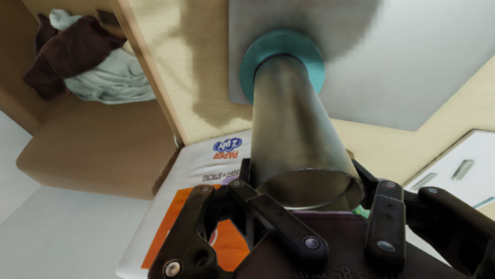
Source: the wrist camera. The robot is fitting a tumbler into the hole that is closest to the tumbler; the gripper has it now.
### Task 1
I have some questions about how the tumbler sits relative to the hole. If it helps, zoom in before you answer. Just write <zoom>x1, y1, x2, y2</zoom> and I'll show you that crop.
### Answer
<zoom>180, 30, 400, 250</zoom>
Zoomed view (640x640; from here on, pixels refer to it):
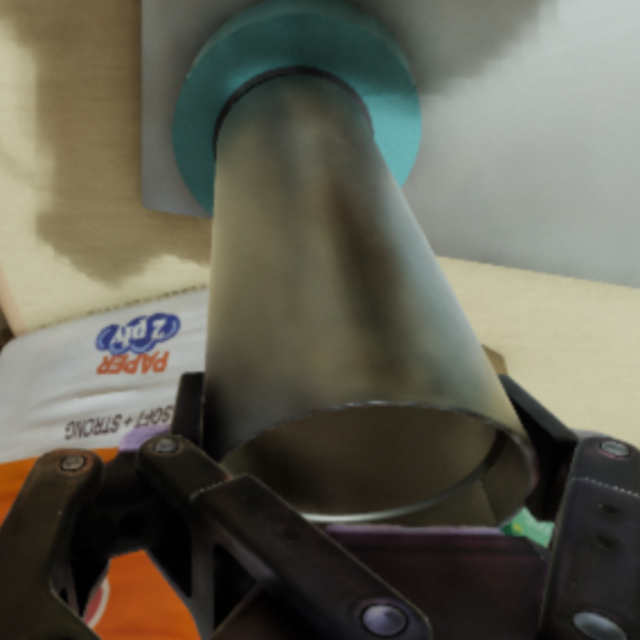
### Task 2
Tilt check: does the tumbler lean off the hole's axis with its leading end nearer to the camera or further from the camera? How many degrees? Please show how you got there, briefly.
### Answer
Leading end at [289, 148]
50 mm back along its center line: [300, 201]
If it were straight, that would be at [284, 205]
The difference has a component of 4.6 px nearer to the camera
At about 1.97 px/mm, that's 4.6 / 1.97 = 2.3 mm
Its tail end leans asin(2.3 / 50) = 3° that way, so its leading end points further from the camera
=> Further, 3 degrees
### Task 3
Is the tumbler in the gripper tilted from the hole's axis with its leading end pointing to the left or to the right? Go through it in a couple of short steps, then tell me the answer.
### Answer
Leading end at [289, 148]
50 mm back along its center line: [300, 201]
If it were straight, that would be at [284, 205]
The difference has a component of 15.8 px to the right
At about 2.33 px/mm, that's 15.8 / 2.33 = 6.8 mm
Its tail end leans asin(6.8 / 50) = 8° that way, so its leading end points to the left
=> Left
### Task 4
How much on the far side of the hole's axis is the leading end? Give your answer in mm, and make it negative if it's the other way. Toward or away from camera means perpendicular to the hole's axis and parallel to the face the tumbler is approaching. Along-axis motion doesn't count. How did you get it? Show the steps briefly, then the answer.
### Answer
Leading end at [289, 148], hole at [291, 147]
Gap along the axis ≈ 9.1 mm
Pushed straight in, it lands at [290, 139]
Its miss has a component of 7.8 px nearer to the camera
Scale that way ≈ 1.82 px/mm
Offset = 7.8 / 1.82 = 4.3 mm
=> -4.3
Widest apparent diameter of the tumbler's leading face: 150 px
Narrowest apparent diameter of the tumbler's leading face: 133 px
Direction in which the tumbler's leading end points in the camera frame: [0.03, -0.68, 0.73]
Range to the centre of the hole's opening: 29.8 cm
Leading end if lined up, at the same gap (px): [290, 156]
